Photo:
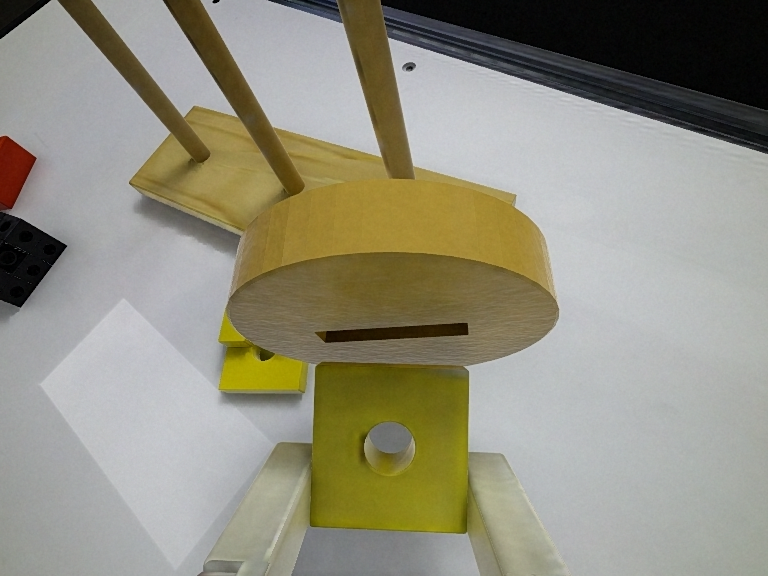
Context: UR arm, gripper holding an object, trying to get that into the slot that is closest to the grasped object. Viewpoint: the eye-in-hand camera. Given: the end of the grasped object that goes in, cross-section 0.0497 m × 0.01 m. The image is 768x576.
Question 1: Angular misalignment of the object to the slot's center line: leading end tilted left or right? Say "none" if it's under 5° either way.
none

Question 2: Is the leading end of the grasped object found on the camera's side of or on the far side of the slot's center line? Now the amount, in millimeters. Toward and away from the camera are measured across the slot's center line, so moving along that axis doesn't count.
far side, 0.1 mm

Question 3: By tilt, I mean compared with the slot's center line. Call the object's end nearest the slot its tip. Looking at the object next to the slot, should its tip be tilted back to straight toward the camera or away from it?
Its tip should be tilted back away from the camera.

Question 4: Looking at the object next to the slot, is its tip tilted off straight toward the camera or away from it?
Its tip is tilted off toward the camera.

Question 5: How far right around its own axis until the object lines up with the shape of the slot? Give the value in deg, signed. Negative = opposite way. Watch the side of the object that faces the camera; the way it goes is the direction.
-10.4

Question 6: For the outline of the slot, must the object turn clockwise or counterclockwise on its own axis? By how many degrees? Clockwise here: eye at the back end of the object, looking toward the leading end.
counterclockwise, 10.4°

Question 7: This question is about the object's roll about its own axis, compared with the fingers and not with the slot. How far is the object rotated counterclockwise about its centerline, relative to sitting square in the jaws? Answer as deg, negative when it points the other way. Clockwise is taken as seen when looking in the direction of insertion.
1.0

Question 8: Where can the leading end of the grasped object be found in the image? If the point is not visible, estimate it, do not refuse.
(391, 365)

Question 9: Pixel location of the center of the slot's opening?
(391, 333)

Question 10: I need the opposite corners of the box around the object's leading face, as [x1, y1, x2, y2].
[314, 361, 469, 369]

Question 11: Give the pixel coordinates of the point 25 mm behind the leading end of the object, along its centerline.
(389, 441)

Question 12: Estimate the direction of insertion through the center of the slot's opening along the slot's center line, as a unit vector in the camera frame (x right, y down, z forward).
[0.01, -0.90, 0.43]

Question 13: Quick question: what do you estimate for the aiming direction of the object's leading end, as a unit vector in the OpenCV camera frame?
[0.03, -1.00, 0.05]

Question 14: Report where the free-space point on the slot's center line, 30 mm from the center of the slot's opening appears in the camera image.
(390, 424)

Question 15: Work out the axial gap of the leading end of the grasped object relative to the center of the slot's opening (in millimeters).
11.1 mm

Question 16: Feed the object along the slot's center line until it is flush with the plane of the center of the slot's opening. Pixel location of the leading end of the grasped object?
(392, 333)
